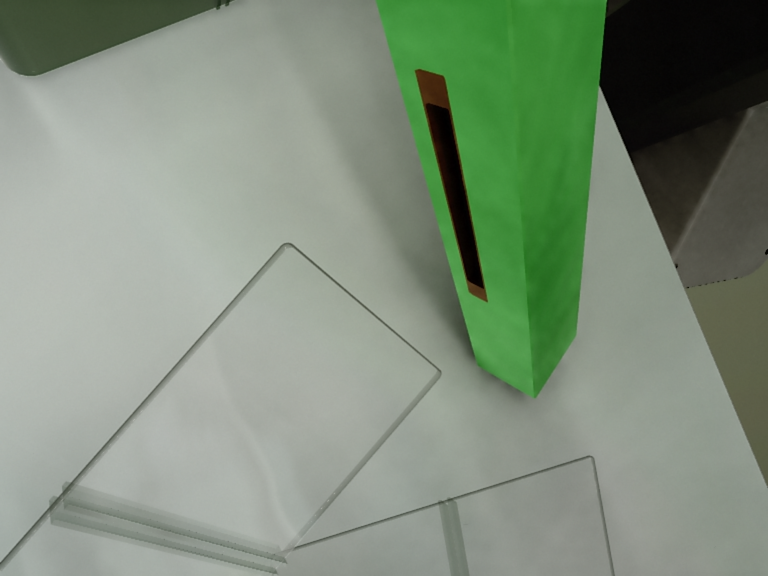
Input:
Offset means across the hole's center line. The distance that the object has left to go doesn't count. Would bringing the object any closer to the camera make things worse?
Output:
No

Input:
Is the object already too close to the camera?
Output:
No

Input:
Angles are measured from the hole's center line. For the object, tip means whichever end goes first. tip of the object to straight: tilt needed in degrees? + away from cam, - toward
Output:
+14.4°

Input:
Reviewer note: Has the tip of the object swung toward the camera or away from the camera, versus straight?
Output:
The tip has swung 14.4° toward the camera.

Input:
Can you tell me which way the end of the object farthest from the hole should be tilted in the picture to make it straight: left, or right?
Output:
Right

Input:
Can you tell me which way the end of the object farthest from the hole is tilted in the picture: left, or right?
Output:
Left

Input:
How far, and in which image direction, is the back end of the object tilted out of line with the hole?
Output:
3.0° to the left
